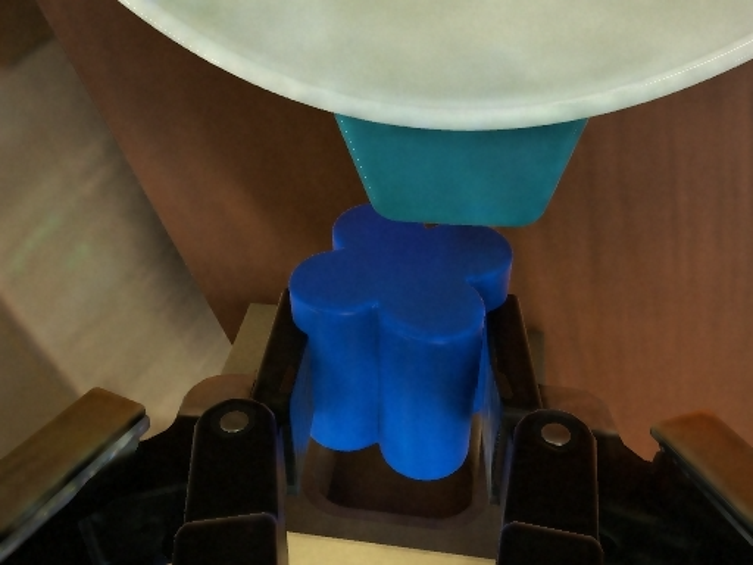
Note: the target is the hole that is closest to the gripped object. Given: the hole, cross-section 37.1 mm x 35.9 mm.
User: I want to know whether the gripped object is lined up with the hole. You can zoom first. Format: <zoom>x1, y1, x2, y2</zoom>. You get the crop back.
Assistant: <zoom>190, 105, 650, 565</zoom>
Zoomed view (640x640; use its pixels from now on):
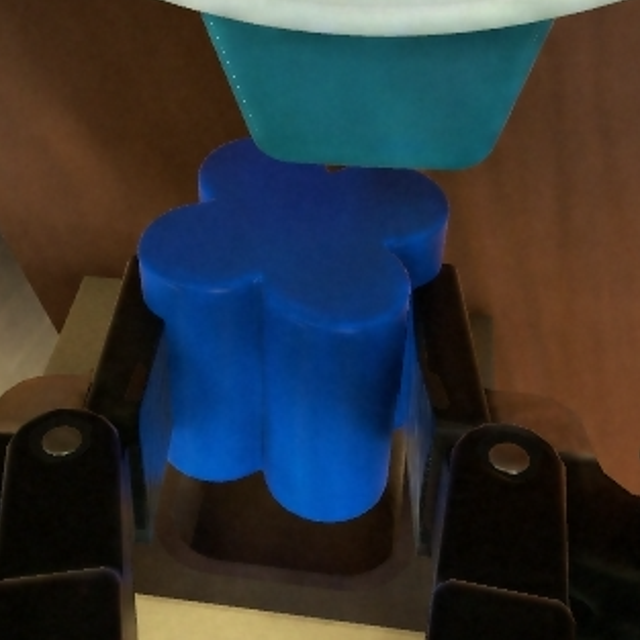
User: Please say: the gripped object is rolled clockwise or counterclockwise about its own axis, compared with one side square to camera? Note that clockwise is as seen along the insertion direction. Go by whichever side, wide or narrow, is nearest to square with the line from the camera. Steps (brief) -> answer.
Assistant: Across its leading end, its midline runs from (191, 380) to (402, 450)
Square to the camera, that would run from (179, 411) to (407, 417)
So it's rolled about 21° clockwise
So: Clockwise
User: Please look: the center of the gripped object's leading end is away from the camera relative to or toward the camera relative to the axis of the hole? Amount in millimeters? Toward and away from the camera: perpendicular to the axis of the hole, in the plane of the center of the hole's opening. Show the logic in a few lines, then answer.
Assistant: Leading end at (293, 414), hole at (292, 473)
Gap along the axis ≈ 14.7 mm
Pushed straight in, it lands at (291, 471)
Its miss has a component of 2.2 px away from the camera
Scale that way ≈ 4.88 px/mm
Offset = 2.2 / 4.88 = 0.5 mm
So: 0.5 mm away
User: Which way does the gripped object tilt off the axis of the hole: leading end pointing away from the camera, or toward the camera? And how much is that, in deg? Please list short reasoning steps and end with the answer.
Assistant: Leading end at (293, 414)
30 mm back along its center line: (295, 275)
If it were straight, that would be at (296, 274)
The difference has a component of 0.1 px toward the camera
At about 4.82 px/mm, that's 0.1 / 4.82 = 0.0 mm
Its rear end leans asin(0.0 / 30) = 0° that way
So: 0°
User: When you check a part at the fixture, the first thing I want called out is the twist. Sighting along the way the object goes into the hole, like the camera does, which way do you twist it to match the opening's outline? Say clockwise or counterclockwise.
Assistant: counterclockwise
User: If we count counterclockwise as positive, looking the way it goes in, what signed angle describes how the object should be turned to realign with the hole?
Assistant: 15°
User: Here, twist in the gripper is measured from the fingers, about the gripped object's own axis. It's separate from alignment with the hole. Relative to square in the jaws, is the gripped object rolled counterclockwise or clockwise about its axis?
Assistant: Clockwise
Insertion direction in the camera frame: [0.01, 0.76, 0.65]
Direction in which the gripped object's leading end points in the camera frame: [0.01, 0.76, 0.65]
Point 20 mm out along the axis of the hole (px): (294, 394)
